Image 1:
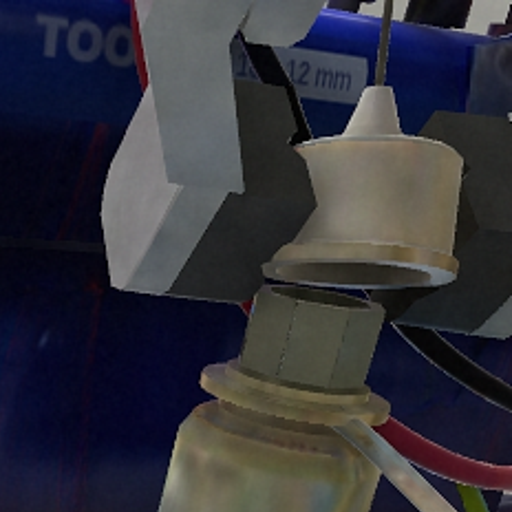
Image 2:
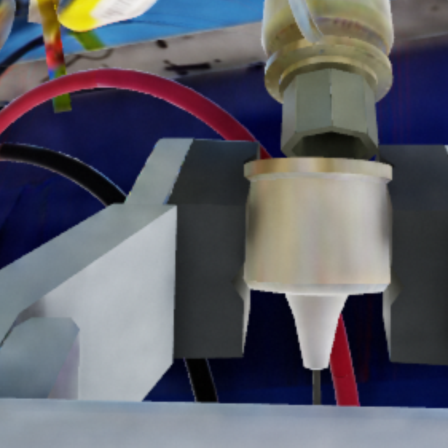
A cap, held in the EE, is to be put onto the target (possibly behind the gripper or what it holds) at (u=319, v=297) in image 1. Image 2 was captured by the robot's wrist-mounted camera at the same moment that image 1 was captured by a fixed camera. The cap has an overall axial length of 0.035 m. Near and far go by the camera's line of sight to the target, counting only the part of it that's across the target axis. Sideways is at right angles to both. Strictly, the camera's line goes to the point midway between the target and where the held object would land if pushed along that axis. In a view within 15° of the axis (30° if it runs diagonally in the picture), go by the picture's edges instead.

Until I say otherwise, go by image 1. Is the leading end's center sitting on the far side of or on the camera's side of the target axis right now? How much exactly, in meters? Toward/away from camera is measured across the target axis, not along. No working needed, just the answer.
0.0009 m to the camera's side
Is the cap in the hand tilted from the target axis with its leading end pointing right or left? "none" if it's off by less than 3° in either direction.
Right
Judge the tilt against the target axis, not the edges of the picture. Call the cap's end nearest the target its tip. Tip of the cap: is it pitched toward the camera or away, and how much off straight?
Toward, 15°
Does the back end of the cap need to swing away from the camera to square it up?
No
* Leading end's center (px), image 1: (352, 274)
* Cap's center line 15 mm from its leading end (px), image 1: (372, 130)
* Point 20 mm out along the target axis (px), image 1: (374, 102)
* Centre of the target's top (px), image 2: (330, 150)
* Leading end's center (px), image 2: (317, 167)
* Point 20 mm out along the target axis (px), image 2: (334, 341)
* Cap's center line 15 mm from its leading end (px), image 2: (316, 316)
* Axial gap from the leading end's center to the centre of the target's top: 0.0030 m
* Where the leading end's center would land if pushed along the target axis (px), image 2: (317, 143)
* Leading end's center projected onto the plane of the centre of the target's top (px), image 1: (343, 302)
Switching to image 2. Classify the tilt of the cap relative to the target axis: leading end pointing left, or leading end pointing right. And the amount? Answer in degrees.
1° right
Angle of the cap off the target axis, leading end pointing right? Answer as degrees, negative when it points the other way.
1
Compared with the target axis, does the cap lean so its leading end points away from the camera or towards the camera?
Towards
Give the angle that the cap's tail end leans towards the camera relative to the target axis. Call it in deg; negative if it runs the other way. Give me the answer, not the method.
-17
